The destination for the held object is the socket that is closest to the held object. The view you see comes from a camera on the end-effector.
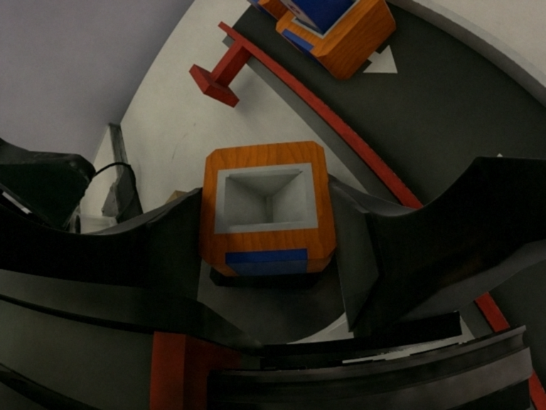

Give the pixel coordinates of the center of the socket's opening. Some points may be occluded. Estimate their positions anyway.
(266, 237)

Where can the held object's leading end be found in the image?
(271, 221)

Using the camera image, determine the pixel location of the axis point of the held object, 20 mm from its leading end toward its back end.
(267, 207)

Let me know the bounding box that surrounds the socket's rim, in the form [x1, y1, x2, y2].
[207, 194, 319, 288]

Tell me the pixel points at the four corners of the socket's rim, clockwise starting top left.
(225, 197), (318, 194), (319, 288), (207, 285)

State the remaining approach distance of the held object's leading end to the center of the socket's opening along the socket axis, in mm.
10.6 mm

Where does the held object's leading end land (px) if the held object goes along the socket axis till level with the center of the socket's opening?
(274, 230)

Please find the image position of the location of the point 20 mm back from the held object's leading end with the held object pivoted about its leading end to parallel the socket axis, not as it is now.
(264, 200)

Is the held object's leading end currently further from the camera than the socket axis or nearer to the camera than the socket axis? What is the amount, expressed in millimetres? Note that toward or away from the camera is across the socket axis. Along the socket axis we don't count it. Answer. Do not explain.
3.0 mm further

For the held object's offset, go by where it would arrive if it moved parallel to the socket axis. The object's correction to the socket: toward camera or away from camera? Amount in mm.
Toward camera, 3.0 mm.

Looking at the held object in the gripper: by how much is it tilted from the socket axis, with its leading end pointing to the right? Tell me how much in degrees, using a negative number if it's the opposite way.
-0.2

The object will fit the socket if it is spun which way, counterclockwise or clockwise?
clockwise

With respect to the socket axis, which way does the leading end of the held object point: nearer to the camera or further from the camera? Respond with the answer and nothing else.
Further

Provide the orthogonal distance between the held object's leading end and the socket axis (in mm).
6.5
